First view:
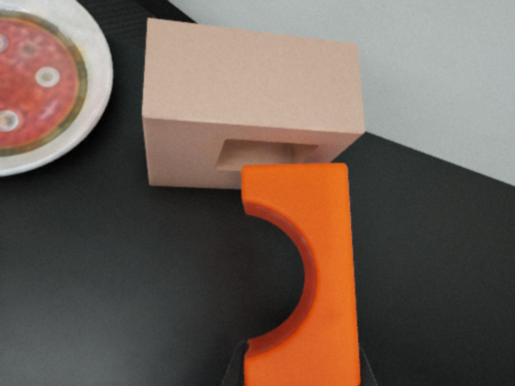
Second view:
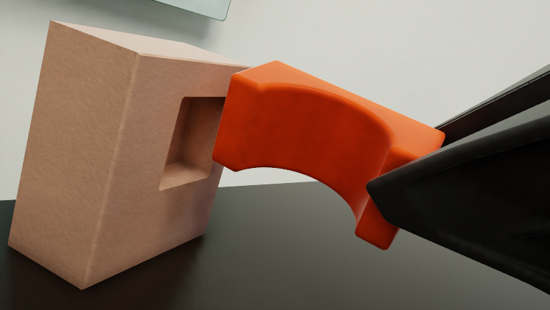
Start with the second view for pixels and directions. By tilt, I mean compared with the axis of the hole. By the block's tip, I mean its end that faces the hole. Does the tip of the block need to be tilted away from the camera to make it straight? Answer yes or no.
yes
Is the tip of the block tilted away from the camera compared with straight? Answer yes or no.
no
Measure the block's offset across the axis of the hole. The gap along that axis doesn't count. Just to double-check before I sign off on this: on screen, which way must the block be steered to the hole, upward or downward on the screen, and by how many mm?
Downward, 15.8 mm
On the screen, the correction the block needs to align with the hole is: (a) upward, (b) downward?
(b) downward
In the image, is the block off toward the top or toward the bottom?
Top
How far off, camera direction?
1.4 mm too far from the camera.
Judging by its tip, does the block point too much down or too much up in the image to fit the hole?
up
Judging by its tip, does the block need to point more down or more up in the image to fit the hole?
down
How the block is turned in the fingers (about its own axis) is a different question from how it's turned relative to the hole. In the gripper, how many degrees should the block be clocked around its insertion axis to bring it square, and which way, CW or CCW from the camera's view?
5° CCW
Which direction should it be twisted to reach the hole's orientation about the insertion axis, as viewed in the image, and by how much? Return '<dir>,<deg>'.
clockwise,12
